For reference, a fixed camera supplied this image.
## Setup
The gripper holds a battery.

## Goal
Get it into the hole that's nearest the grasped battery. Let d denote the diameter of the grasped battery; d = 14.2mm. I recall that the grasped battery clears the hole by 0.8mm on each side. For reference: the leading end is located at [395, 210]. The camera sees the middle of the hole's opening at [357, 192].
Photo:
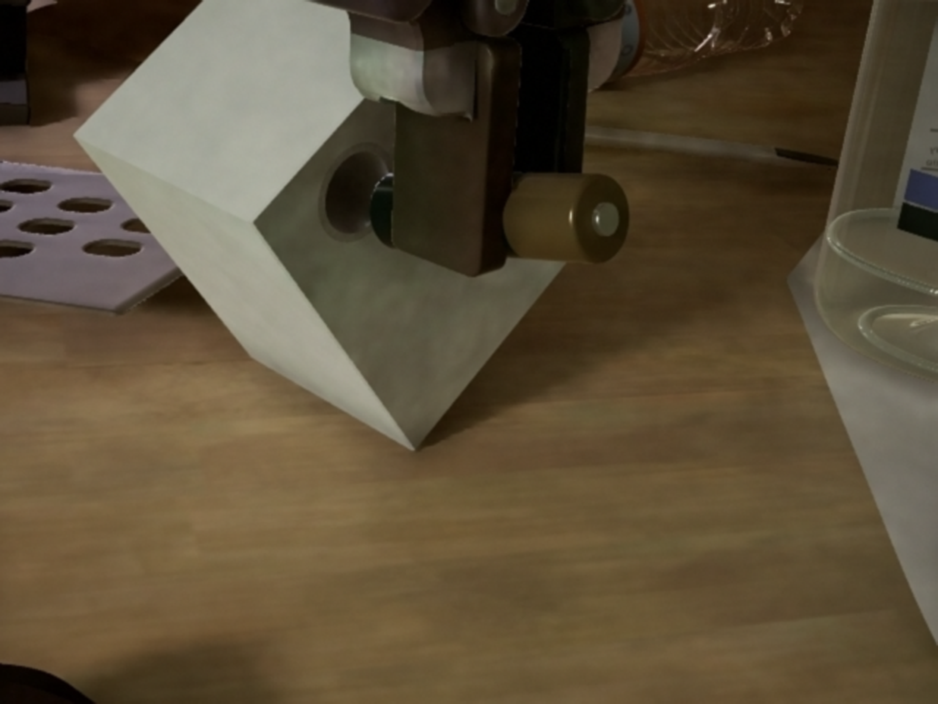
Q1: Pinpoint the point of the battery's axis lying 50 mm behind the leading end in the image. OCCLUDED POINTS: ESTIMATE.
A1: [607, 219]
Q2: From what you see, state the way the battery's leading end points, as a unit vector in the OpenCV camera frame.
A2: [-0.70, -0.10, 0.71]
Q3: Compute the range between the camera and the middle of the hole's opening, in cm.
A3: 27.5 cm
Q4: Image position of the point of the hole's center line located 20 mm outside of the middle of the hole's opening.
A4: [434, 226]
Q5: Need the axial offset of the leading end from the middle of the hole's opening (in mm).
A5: 9.9 mm
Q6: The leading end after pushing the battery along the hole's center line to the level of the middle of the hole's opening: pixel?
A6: [358, 193]
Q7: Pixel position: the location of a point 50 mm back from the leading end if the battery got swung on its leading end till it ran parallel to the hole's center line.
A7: [610, 305]
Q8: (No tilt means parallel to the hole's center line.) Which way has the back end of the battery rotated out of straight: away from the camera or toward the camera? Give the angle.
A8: Toward the camera, 9°
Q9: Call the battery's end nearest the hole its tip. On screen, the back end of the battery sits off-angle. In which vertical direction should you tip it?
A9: Down
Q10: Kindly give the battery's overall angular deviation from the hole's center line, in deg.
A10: 17°
